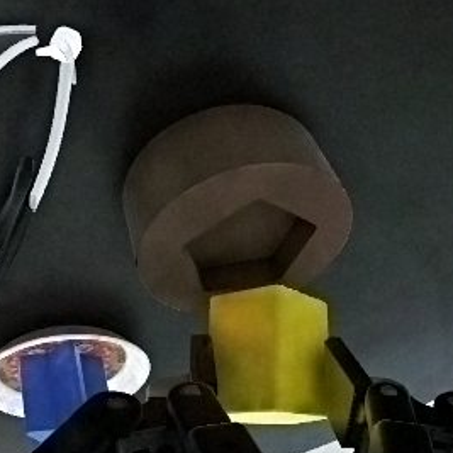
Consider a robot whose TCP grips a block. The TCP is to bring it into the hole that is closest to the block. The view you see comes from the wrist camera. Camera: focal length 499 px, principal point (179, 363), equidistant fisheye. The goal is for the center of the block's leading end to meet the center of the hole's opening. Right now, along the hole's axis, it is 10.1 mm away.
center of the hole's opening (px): (249, 250)
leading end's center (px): (266, 305)
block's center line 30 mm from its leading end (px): (266, 390)
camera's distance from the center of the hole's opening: 16.4 cm
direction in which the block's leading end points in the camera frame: [0.04, -0.98, 0.21]
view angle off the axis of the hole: 54 degrees
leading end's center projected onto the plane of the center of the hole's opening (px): (258, 282)
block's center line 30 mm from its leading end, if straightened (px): (293, 381)

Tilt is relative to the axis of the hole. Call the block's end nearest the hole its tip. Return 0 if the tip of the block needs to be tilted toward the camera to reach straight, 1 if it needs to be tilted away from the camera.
1

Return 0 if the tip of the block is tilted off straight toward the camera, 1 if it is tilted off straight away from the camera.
0

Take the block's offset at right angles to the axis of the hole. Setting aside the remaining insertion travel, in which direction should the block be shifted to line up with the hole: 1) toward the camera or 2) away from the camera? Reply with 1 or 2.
1

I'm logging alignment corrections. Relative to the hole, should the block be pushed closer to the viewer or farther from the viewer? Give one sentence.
It should be pushed closer to the viewer.

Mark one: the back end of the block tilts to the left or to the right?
left

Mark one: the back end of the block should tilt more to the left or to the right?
right
